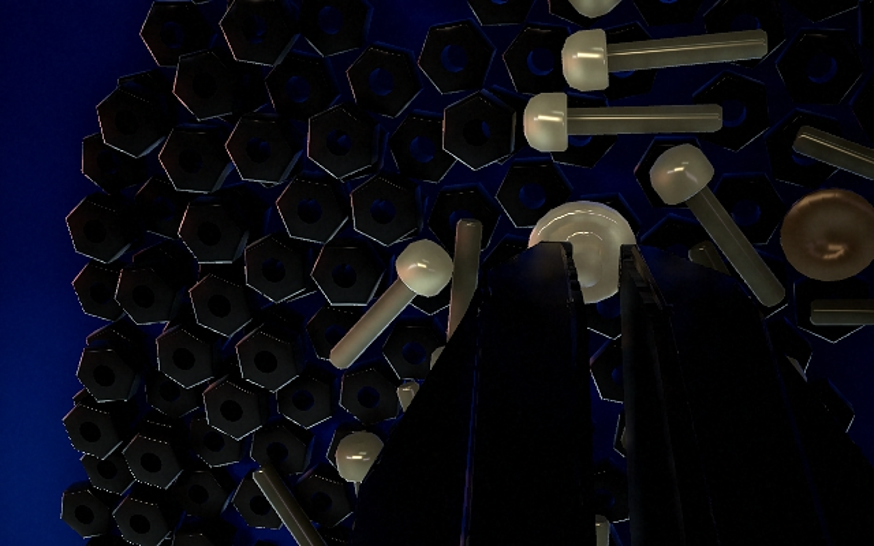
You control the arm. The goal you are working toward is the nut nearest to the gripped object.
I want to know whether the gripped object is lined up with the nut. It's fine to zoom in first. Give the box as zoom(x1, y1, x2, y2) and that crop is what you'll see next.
zoom(520, 140, 720, 340)
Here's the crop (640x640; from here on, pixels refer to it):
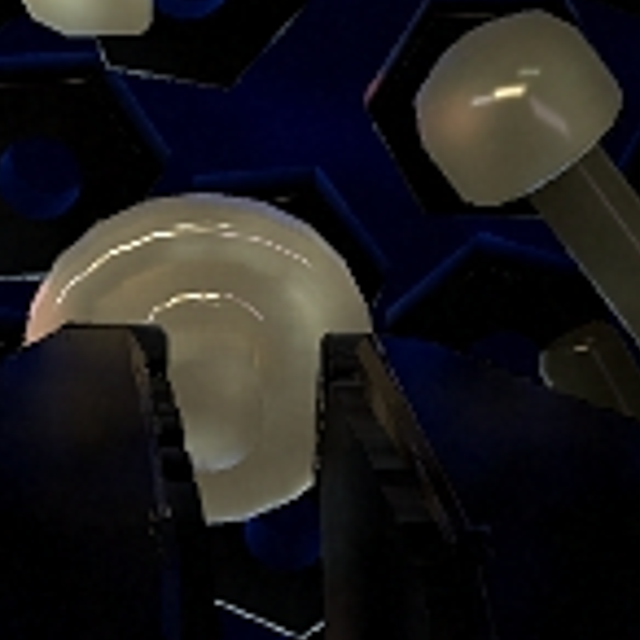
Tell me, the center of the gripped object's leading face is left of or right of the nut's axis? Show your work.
Leading end at (196, 351), nut at (260, 295)
Gap along the axis ≈ 4.5 mm
Pushed straight on, it lands at (207, 313)
Its miss has a component of 47.2 px left
Scale that way ≈ 29.09 px/mm
Offset = 47.2 / 29.09 = 1.6 mm
Final answer: Left
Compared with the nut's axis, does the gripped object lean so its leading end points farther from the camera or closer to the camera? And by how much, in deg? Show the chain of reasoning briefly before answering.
If it were straight, the gripped object would be seen about 18° from end-on
It's seen about 26° from end-on
Its tail end leans 26 - 18 = 8° farther from the camera, so its leading end points closer to the camera
Final answer: Closer, 8°
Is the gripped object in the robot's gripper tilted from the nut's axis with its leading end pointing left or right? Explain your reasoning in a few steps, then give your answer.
Leading end at (196, 351)
10 mm back along its center line: (216, 493)
If it were straight, that would be at (168, 446)
The difference has a component of 57.5 px right
At about 32.78 px/mm, that's 57.5 / 32.78 = 1.8 mm
Its tail end leans asin(1.8 / 10) = 10° that way, so its leading end points left
Final answer: Left
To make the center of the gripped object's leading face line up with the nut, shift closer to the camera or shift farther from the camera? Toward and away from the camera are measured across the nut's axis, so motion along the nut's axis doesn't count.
Closer
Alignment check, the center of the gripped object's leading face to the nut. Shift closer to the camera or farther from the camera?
Closer
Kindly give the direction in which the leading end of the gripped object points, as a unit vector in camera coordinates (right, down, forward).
[0.06, -0.46, 0.89]
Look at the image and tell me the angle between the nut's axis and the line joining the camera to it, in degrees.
17°
